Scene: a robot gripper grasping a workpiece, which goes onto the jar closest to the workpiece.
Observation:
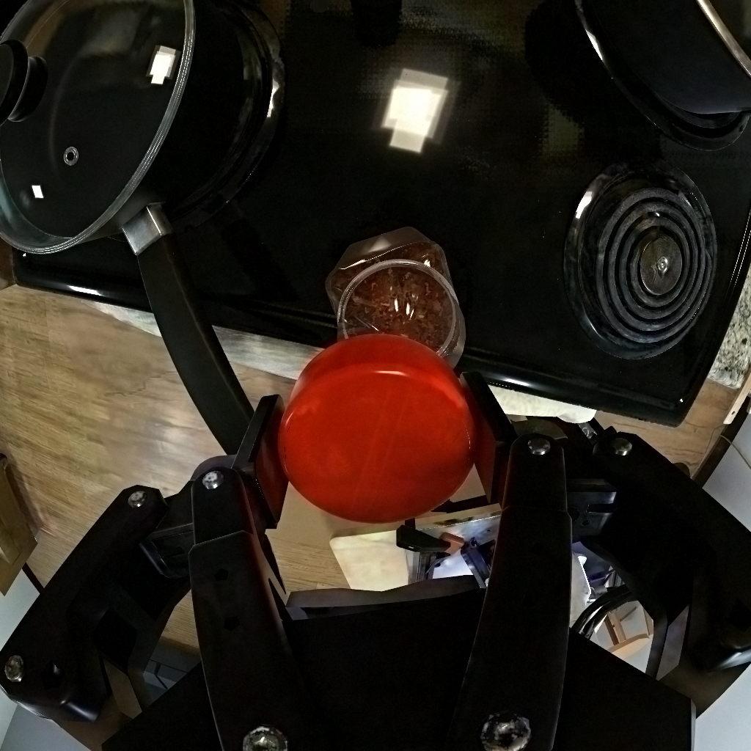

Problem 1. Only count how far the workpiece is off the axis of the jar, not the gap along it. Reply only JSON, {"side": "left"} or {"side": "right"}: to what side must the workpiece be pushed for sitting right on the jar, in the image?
{"side": "right"}
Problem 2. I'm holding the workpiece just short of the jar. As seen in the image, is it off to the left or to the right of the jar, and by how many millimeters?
To the left, 10.5 mm
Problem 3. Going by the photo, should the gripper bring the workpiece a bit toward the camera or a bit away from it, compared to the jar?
A bit toward the camera, 12.9 mm.
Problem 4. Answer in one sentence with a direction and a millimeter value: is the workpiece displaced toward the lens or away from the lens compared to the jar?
It is displaced 12.9 mm away from the lens.
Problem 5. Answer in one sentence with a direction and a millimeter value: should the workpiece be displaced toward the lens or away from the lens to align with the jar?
It should be displaced 12.9 mm toward the lens.
